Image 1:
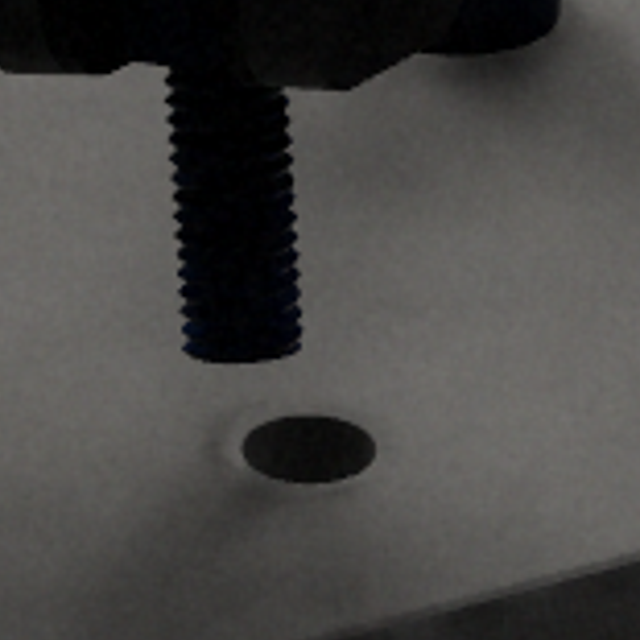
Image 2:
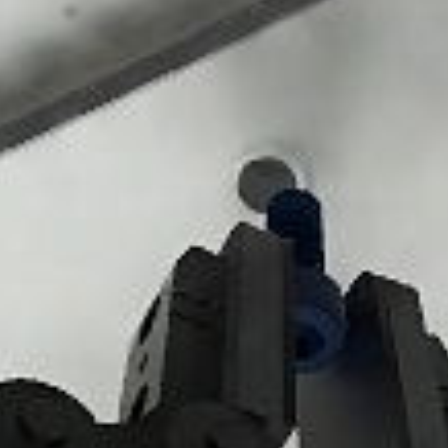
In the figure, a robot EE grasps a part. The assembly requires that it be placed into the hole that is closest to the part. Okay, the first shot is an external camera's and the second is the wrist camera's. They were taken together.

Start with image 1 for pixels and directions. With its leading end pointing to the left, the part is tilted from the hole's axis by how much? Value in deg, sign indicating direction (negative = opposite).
-4

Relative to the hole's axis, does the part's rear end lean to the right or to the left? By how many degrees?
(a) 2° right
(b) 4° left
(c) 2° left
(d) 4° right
b

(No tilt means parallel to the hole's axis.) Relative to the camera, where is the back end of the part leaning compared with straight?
Away from the camera

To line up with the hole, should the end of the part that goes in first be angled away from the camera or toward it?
away
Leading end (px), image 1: [243, 350]
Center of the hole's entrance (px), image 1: [308, 447]
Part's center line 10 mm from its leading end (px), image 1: [233, 202]
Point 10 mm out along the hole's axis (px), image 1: [311, 316]
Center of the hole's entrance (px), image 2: [266, 186]
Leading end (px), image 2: [293, 208]
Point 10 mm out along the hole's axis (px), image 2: [260, 211]
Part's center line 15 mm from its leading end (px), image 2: [294, 275]
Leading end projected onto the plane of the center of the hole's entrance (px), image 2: [297, 190]
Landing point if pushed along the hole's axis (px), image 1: [242, 442]

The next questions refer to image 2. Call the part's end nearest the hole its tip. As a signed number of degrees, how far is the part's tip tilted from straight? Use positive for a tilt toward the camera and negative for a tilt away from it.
+14°
